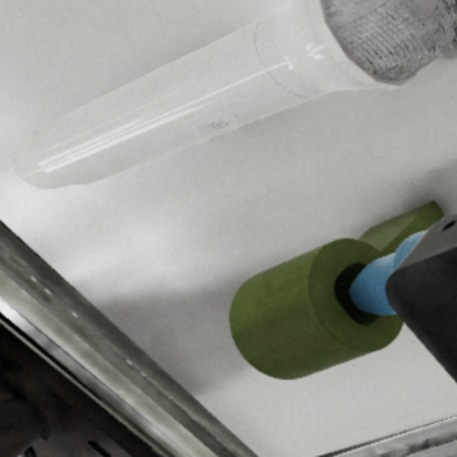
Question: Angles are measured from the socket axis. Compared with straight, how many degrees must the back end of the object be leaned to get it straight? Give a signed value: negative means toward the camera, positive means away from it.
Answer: +12°

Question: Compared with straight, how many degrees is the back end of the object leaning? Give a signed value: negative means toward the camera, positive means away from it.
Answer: -12°

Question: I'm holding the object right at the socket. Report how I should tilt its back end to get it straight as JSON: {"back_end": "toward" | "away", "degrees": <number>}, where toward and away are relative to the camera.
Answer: {"back_end": "away", "degrees": 12}

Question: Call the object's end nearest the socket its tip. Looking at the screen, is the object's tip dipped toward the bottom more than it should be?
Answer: No

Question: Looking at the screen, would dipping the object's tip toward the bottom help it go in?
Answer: Yes
